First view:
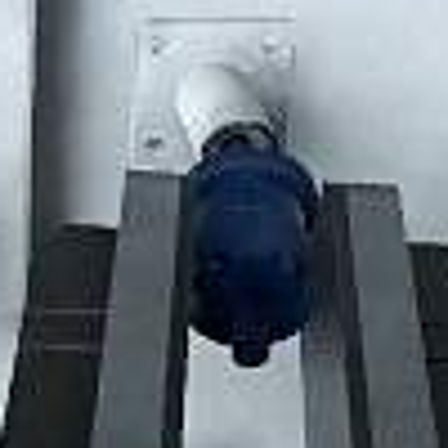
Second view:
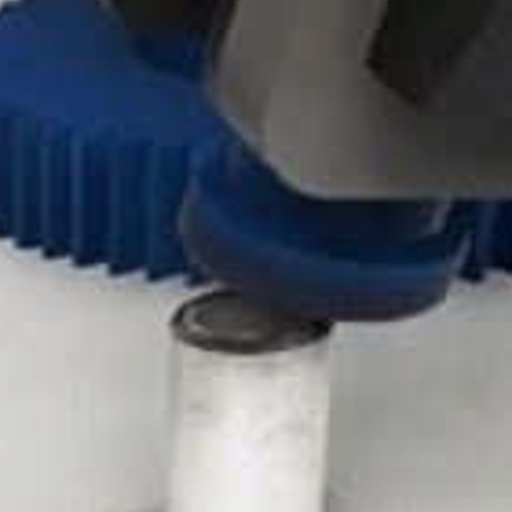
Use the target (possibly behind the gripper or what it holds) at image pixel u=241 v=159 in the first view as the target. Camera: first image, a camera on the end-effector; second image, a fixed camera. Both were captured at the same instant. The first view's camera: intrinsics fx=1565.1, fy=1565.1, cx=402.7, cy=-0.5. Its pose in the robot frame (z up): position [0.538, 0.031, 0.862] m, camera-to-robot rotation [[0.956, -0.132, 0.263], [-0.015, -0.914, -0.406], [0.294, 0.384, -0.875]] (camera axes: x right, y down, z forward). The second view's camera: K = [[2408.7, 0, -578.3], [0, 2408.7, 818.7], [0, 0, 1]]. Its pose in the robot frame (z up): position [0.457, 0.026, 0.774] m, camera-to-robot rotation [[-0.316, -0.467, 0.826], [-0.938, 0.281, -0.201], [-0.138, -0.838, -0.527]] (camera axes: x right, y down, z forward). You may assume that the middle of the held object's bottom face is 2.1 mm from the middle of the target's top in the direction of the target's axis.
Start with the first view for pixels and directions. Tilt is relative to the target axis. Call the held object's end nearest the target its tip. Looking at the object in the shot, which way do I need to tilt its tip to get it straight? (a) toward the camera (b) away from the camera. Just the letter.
b
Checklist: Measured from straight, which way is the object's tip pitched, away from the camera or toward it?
The tip is pitched 7° toward the camera.
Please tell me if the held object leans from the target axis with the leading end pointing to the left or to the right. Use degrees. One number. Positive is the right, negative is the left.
14
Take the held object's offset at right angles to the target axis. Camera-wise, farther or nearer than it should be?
Farther
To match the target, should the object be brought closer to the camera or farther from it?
Closer
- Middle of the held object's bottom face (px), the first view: [247, 198]
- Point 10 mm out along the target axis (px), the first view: [262, 207]
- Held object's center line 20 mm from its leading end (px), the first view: [250, 341]
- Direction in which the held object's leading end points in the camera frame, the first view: [-0.10, -0.56, 0.83]
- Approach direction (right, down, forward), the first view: [-0.29, -0.38, 0.88]
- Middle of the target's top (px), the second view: [252, 313]
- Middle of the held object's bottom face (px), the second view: [310, 261]
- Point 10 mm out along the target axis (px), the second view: [260, 129]
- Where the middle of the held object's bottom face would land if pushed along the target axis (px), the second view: [307, 298]
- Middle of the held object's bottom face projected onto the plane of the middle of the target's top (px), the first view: [243, 188]
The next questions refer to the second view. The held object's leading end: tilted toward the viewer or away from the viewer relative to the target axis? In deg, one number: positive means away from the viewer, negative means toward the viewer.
3
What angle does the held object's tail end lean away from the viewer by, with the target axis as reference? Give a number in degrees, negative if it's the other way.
-3
